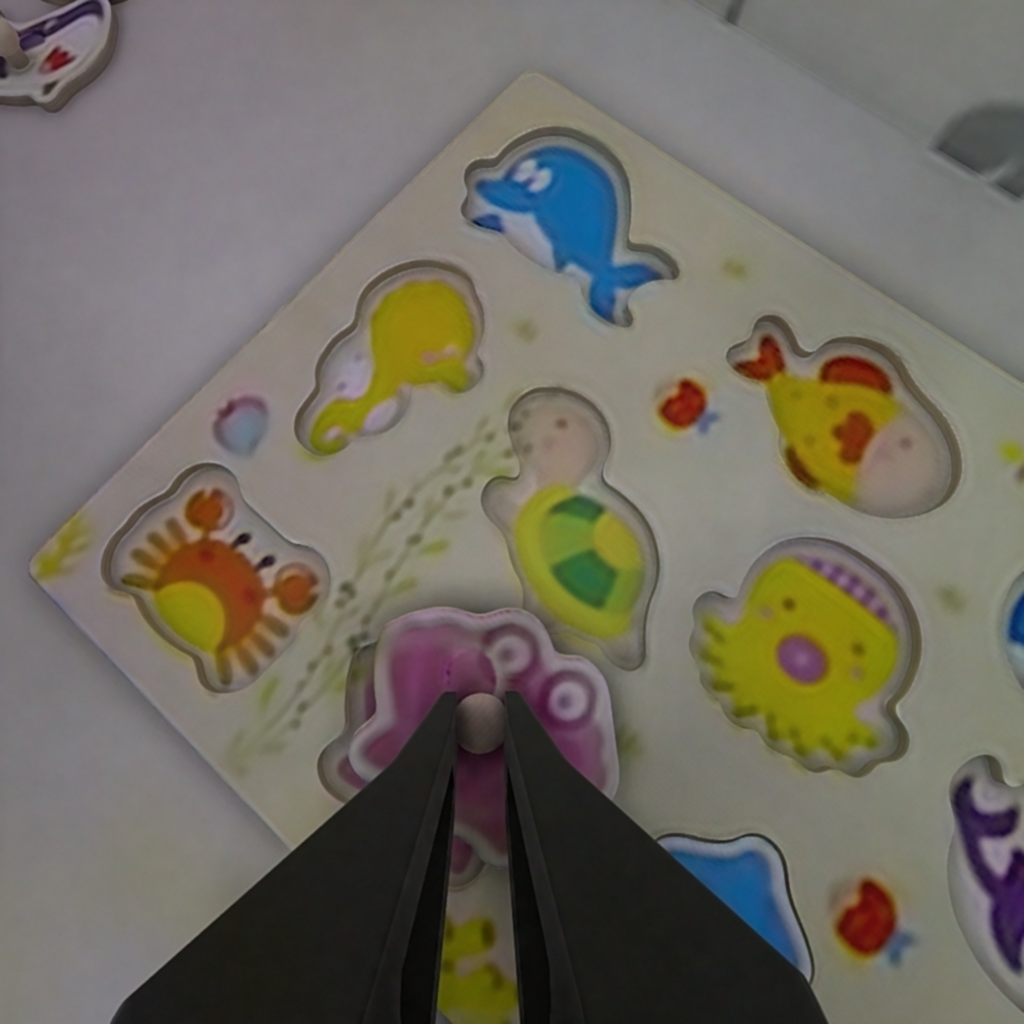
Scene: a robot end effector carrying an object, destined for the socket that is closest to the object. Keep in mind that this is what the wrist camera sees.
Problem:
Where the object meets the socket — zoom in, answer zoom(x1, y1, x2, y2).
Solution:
zoom(320, 420, 900, 1000)
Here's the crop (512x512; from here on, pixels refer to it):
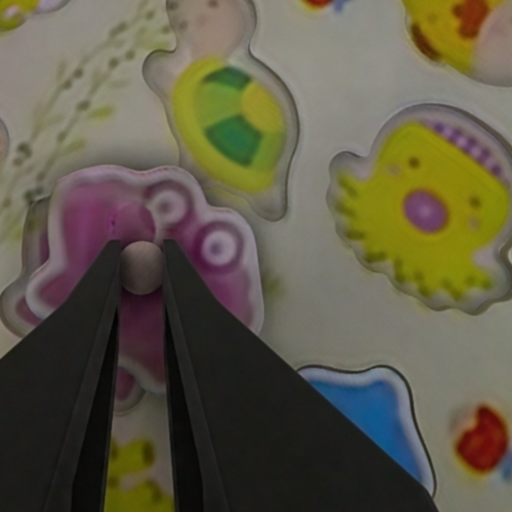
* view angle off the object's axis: 19 deg
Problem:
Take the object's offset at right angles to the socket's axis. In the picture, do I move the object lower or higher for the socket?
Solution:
Move it lower in the picture.
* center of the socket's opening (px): [112, 288]
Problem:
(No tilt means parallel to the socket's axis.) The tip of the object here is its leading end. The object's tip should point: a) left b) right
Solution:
b
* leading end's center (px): [148, 265]
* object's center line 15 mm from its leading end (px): [150, 287]
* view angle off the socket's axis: 14 deg
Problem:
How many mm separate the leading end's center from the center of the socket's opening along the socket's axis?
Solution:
Can't tell exactly from nearly end-on: about 0 to 16 mm. A side view would settle it.
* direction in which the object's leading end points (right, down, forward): [-0.08, 0.05, 1.00]
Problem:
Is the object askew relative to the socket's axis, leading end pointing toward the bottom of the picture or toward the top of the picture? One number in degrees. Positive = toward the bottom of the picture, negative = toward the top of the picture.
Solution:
-9
